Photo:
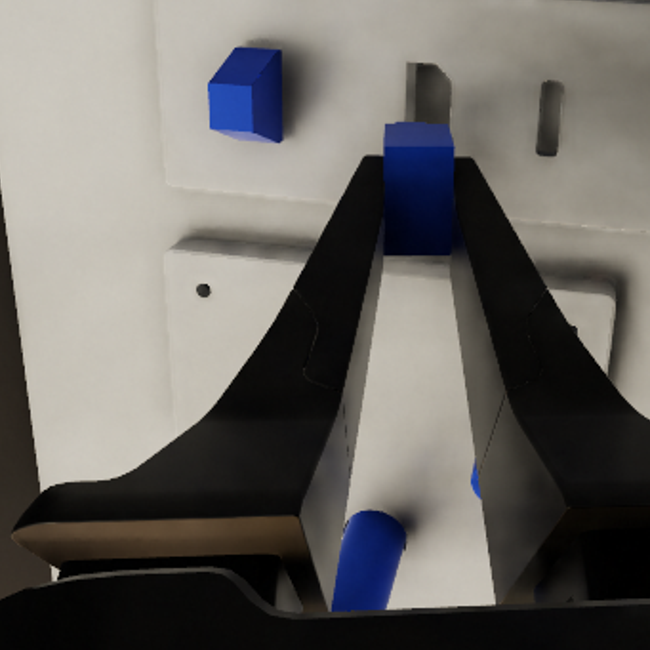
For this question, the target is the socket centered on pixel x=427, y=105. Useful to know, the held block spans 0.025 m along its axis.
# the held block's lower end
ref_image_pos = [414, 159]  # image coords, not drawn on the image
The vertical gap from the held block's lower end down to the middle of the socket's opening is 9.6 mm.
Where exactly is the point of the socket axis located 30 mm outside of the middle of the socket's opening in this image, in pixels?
[397, 136]
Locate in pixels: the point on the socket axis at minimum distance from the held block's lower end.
[419, 114]
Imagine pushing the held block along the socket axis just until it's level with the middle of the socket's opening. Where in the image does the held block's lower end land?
[423, 149]
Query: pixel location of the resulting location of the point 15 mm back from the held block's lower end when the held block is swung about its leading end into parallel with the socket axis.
[399, 179]
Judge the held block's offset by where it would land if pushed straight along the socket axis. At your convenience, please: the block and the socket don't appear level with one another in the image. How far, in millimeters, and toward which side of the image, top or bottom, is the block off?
Toward the bottom, 9.8 mm
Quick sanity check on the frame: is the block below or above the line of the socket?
Below
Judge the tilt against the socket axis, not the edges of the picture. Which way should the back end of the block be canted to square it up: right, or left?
It should be canted left.
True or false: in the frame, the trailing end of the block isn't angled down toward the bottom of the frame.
False
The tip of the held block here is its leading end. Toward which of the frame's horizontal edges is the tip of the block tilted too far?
Toward the top edge
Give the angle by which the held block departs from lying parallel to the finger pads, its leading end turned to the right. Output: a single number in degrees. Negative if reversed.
0
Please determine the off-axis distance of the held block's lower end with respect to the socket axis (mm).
9.8 mm
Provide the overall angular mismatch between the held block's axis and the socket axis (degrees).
13 degrees
